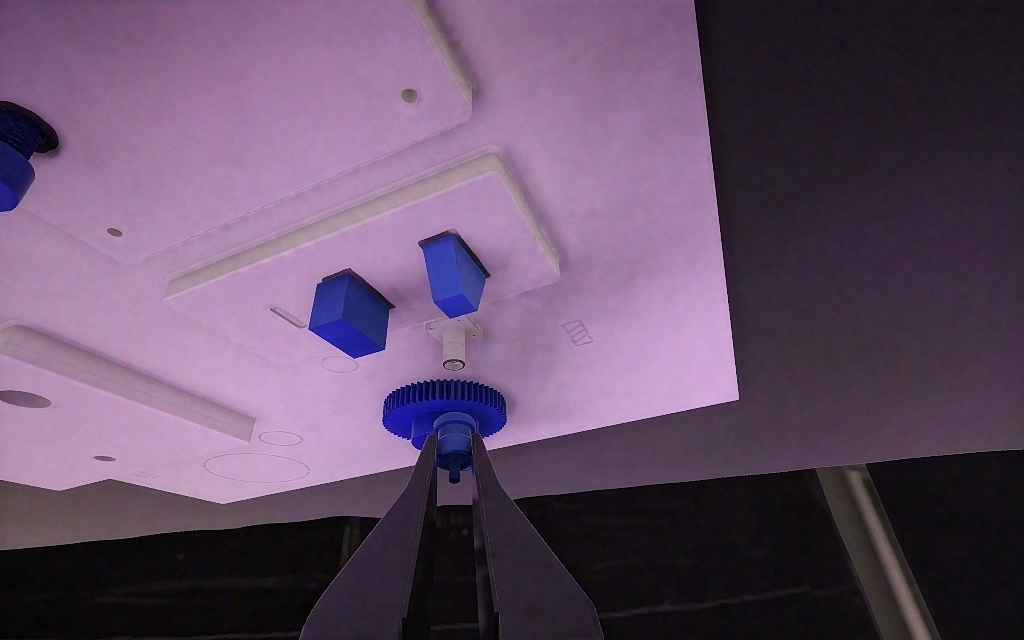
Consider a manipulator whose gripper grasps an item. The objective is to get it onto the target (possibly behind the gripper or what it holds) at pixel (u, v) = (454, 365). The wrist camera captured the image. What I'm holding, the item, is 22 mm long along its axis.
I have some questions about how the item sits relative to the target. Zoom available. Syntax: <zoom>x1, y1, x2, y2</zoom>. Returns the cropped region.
<zoom>340, 330, 530, 520</zoom>
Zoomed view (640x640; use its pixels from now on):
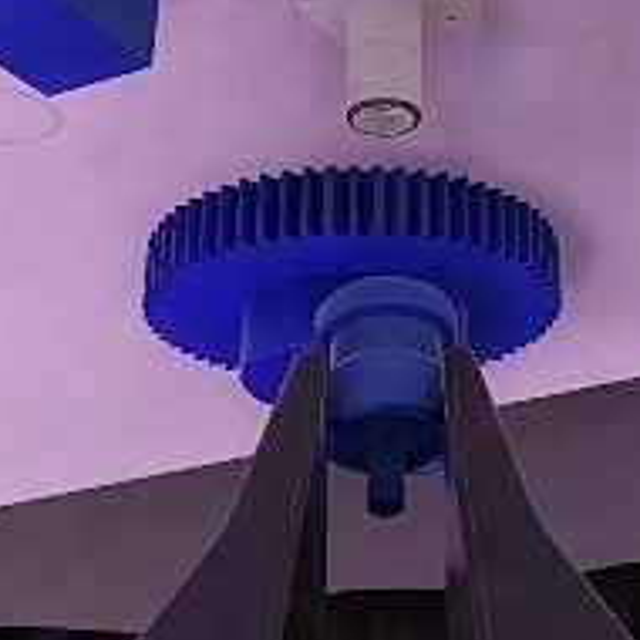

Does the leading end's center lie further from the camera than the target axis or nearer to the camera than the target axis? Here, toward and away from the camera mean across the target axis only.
further

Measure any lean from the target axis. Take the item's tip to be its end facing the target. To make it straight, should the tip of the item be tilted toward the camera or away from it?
The tip should be tilted 13° toward the camera.

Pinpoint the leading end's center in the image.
(386, 314)

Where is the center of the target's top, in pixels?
(384, 120)

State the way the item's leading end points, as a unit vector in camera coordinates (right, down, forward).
[-0.08, -0.70, 0.71]

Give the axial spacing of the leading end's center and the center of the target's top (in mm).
21.3

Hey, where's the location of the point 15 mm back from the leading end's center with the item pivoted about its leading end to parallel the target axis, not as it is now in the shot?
(386, 455)

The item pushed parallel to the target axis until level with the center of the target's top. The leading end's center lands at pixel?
(387, 135)
